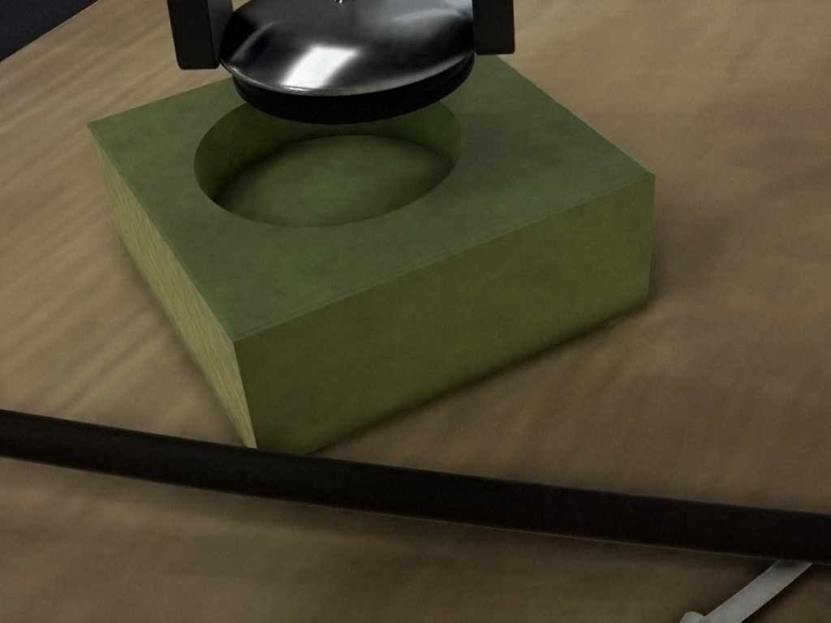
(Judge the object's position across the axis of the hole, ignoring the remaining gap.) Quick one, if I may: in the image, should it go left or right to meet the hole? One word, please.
left

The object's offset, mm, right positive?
7.1 mm

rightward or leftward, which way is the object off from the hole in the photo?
rightward

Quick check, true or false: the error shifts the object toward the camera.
True

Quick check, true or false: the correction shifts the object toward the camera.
False

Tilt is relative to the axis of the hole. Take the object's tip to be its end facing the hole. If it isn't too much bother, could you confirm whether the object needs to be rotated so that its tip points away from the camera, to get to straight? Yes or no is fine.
Yes

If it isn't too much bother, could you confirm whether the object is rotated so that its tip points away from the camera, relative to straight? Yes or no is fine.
No
